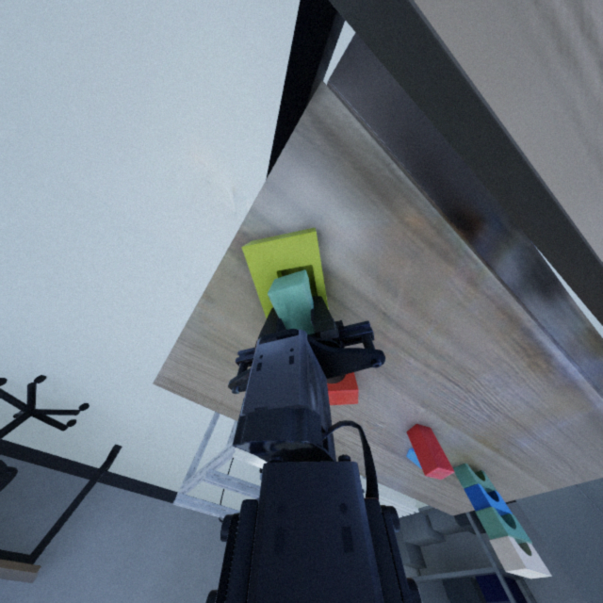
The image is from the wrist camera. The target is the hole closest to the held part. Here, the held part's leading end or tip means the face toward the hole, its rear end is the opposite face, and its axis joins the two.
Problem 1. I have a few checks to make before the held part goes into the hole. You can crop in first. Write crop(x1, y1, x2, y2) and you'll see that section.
crop(230, 230, 360, 360)
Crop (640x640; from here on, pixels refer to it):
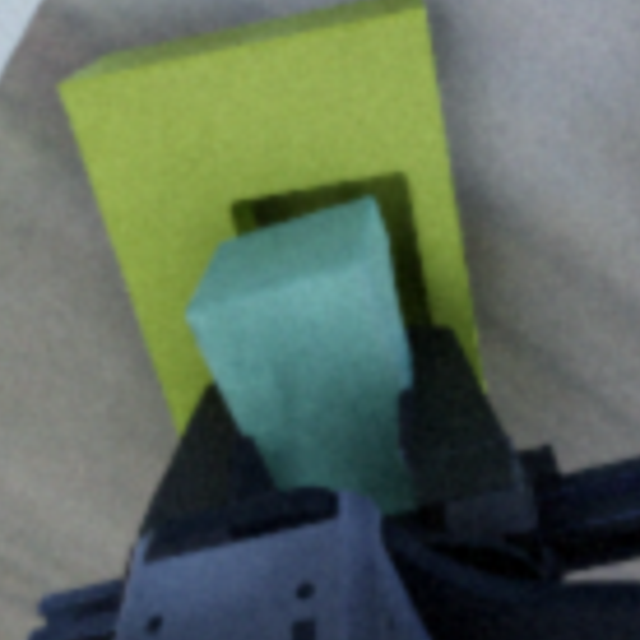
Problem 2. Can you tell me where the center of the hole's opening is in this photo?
(351, 347)
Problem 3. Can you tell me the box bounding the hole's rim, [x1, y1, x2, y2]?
[227, 169, 460, 493]
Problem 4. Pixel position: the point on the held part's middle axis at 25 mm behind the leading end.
(343, 436)
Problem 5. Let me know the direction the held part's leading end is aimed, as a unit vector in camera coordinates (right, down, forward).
[0.06, -0.48, 0.87]
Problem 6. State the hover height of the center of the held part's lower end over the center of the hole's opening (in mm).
2.6 mm
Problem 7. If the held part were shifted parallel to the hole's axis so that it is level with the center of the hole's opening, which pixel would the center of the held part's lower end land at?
(352, 356)
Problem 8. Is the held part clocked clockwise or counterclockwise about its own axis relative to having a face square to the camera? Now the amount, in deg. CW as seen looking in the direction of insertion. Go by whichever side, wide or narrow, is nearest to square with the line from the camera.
counterclockwise, 25°
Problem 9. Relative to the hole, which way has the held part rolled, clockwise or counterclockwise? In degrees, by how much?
counterclockwise, 8°
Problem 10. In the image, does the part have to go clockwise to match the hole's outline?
Yes.
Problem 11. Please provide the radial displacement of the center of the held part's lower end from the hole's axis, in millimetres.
2.0 mm
